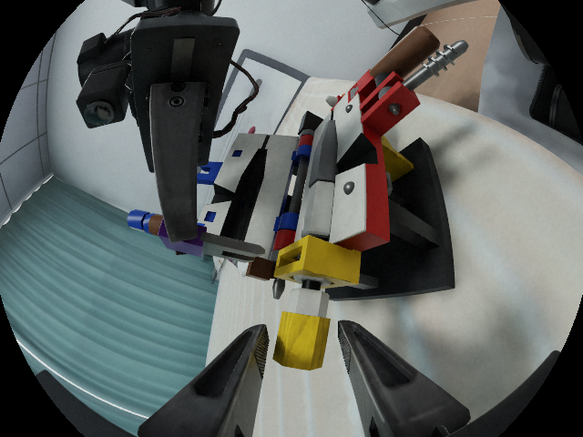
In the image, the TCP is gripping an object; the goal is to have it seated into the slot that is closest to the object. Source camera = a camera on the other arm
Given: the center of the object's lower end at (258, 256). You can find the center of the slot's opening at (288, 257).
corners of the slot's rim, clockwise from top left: (279, 256), (302, 245), (299, 259), (277, 267)
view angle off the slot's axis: 68.8°
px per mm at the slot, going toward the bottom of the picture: 2.1
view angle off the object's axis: 76.2°
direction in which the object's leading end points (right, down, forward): [0.90, 0.25, 0.35]
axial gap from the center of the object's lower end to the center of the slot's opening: 13.8 mm
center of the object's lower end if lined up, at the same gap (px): (261, 248)
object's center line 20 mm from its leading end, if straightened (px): (215, 241)
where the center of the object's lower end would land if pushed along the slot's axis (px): (285, 265)
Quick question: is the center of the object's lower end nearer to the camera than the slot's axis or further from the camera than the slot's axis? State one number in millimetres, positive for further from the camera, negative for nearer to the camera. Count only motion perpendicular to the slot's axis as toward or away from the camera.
0.7
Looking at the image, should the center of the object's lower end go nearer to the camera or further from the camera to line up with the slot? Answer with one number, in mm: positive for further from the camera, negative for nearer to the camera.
-0.7
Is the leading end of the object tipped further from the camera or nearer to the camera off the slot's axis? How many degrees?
0.9° further
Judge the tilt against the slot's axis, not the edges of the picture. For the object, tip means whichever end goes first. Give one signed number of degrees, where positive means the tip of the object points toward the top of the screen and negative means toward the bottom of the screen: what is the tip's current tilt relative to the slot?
5.8
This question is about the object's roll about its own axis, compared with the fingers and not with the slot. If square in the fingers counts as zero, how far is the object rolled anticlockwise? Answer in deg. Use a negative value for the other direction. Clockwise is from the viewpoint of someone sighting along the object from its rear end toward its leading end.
-0.7
